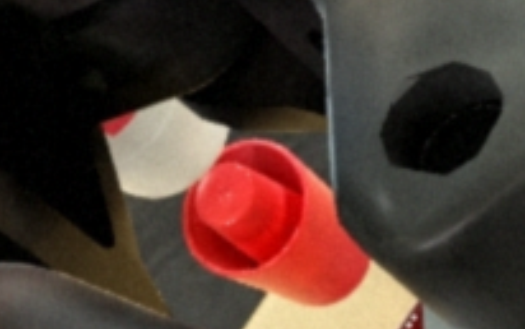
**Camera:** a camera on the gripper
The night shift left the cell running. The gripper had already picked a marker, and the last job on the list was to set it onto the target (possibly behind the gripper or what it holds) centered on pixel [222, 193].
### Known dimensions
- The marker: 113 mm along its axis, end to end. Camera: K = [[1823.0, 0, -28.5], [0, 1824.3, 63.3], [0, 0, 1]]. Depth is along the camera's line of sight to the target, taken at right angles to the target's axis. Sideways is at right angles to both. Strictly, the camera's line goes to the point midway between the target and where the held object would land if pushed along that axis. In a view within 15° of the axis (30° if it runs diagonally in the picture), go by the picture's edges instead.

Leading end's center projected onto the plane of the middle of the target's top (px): (244,179)
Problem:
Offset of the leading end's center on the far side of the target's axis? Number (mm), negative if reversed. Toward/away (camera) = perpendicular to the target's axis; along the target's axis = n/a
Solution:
-2
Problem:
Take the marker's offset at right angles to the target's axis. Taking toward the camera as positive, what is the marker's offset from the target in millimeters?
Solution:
2 mm
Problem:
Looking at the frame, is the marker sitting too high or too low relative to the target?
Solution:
Too high
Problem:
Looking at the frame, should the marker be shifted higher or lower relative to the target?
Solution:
Lower
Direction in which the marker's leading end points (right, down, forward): [0.60, 0.37, 0.71]
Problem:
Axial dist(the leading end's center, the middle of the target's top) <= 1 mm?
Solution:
No
